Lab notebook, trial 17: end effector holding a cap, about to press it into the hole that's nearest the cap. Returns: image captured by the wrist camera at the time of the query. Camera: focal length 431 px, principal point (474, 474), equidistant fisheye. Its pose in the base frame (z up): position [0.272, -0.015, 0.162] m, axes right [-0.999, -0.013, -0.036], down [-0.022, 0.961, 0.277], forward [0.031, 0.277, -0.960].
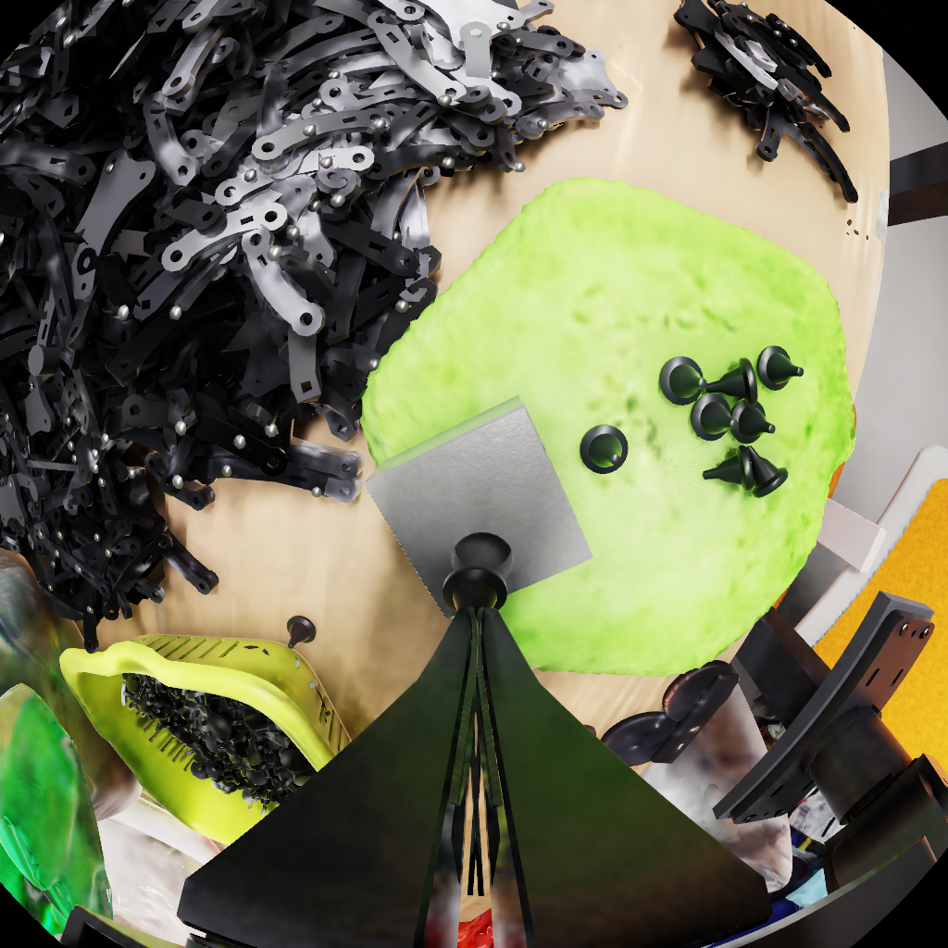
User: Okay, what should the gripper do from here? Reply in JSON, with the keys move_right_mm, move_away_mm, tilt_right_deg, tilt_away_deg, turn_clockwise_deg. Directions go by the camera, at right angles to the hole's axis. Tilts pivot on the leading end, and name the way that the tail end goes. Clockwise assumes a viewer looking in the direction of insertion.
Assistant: {"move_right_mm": 1.5, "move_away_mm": -0.1, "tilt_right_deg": -1, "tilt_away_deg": -9, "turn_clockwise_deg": 0}
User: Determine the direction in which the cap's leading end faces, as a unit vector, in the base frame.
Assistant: [0.01, -0.16, -0.99]
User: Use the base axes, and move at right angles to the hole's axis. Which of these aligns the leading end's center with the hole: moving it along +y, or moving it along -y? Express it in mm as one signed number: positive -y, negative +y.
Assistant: 0
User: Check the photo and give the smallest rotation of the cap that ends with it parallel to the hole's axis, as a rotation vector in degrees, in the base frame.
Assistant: [9, 1, 0]
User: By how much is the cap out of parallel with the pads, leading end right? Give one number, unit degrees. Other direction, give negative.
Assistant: 2
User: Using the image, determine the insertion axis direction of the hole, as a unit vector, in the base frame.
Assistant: [0.00, 0.00, -1.00]
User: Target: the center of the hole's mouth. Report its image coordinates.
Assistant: (482, 560)
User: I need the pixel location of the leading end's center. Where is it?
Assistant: (475, 587)
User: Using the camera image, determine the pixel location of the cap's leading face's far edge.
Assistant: (473, 610)
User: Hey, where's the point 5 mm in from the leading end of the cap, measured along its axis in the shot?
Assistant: (474, 600)
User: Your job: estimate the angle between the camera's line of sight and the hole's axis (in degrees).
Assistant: 28
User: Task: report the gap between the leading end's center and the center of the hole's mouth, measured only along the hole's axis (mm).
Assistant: 15
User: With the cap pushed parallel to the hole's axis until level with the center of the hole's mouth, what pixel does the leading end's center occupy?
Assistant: (476, 560)
